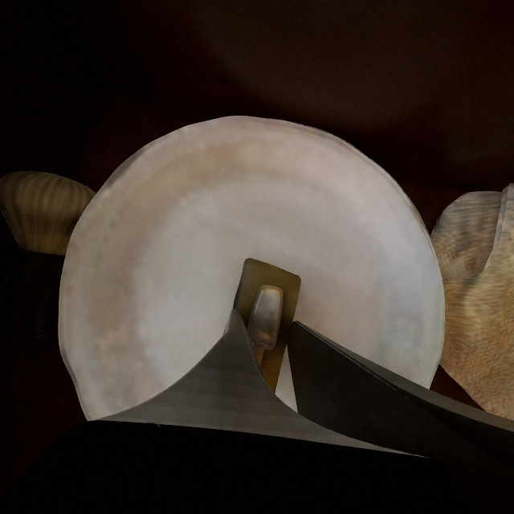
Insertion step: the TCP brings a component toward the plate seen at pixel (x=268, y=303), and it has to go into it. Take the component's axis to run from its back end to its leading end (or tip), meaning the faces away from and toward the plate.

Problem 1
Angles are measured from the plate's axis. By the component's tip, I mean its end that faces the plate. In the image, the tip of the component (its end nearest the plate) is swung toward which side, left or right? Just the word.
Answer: left
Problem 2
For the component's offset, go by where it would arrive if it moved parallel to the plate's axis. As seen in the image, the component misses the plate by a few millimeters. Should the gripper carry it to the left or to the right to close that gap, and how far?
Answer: To the right, 9 mm
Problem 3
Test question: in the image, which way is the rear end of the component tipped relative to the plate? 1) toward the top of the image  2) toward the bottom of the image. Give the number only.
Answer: 2
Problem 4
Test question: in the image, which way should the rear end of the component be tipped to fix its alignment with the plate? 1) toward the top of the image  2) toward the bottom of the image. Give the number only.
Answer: 1
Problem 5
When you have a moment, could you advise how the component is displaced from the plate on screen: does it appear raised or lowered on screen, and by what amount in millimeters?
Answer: Lowered, 11 mm
